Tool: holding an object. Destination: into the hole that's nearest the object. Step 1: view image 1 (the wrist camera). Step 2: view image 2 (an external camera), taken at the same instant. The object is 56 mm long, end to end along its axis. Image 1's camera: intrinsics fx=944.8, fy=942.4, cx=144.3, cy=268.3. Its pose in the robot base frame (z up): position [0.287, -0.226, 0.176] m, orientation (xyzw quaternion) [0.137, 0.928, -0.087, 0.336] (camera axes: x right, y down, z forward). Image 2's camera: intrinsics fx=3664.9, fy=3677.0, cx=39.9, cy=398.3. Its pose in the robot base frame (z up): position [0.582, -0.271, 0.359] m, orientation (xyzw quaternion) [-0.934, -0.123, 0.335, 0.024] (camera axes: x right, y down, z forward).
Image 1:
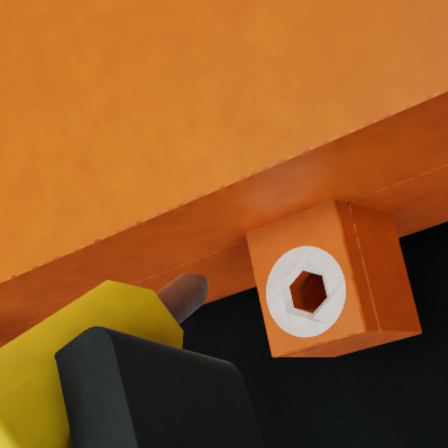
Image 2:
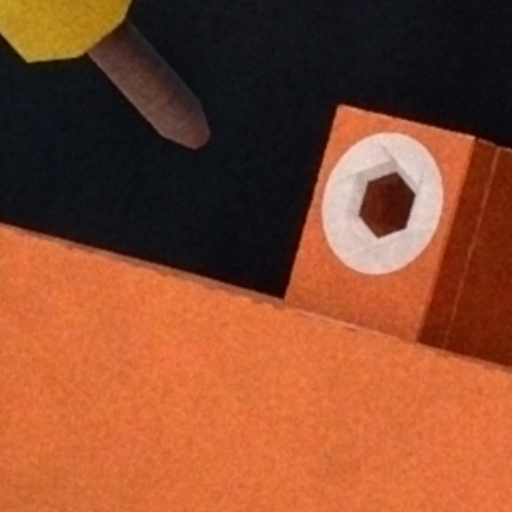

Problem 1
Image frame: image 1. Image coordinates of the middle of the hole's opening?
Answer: [304, 291]
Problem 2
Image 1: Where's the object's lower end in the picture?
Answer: [201, 282]
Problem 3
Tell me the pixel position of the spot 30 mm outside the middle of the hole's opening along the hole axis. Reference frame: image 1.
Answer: [193, 281]
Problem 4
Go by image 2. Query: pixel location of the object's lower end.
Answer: [200, 140]
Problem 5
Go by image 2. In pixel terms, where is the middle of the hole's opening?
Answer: [382, 203]
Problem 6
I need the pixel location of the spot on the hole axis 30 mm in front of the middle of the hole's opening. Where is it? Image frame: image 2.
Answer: [215, 151]
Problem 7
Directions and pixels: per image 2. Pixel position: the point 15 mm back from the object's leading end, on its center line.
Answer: [119, 49]
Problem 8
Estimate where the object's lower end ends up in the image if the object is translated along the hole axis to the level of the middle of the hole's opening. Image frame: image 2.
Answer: [370, 193]
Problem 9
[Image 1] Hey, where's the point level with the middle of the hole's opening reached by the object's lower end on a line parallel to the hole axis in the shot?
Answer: [314, 292]
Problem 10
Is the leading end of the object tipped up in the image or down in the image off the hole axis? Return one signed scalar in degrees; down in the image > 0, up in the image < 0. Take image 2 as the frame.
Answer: 23
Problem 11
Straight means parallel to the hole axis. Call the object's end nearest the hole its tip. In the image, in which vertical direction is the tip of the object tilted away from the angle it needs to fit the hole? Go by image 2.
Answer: Down
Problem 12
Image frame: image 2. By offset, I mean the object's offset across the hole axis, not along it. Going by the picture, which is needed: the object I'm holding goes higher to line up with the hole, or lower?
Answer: lower
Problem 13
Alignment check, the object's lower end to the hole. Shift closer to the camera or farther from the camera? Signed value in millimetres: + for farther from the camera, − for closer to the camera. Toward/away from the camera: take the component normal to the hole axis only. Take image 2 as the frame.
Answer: -1.8
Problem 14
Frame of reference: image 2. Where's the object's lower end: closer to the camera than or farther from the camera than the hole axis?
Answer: Farther
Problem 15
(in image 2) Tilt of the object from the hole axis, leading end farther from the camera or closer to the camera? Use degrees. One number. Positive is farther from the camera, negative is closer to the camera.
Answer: -8
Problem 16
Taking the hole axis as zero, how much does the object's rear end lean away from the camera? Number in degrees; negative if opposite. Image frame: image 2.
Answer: 8
